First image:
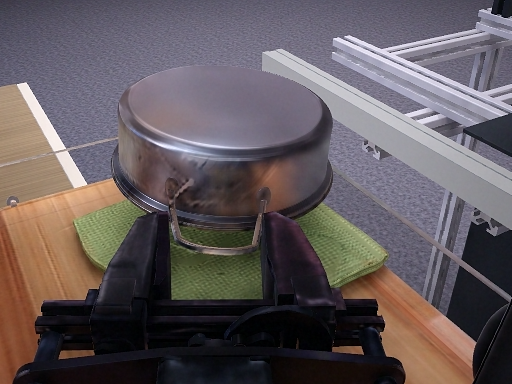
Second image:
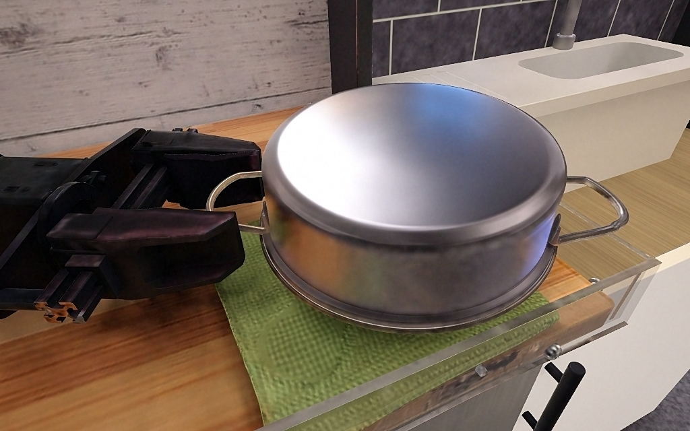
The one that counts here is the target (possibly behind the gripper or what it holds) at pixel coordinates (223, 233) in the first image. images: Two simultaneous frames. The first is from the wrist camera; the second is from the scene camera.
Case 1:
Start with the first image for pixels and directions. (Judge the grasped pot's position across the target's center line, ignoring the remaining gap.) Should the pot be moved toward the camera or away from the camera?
toward the camera
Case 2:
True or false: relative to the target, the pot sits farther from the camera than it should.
True
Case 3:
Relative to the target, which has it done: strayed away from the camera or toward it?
away
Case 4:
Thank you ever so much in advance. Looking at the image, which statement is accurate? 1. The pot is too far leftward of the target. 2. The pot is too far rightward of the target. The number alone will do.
2
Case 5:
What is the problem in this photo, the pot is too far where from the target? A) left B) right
B
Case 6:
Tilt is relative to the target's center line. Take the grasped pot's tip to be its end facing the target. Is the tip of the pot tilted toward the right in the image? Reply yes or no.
no
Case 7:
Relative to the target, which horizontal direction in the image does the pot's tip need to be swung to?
Right
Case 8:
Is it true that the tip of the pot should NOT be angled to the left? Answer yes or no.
yes
